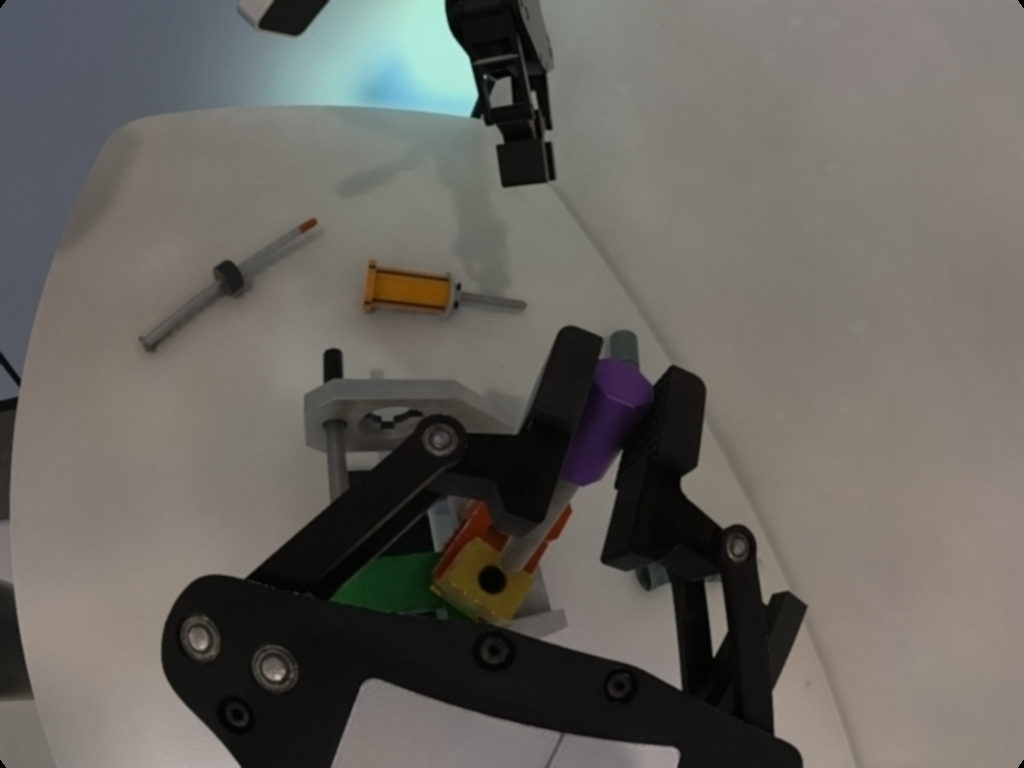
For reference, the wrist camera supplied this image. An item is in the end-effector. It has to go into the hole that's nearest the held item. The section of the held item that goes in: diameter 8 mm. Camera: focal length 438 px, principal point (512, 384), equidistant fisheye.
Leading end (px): (508, 565)
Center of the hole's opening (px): (492, 579)
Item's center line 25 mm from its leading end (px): (534, 525)
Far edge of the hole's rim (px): (504, 574)
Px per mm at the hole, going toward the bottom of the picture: 3.1
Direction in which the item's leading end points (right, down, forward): [-0.28, 0.73, 0.62]
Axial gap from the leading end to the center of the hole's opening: 8 mm
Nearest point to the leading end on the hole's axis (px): (501, 576)
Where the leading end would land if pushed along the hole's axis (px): (499, 569)

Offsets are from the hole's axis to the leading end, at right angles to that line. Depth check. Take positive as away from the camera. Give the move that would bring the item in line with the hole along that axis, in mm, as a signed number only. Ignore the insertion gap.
-4

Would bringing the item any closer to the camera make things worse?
No

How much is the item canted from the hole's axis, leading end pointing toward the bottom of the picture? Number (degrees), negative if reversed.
15
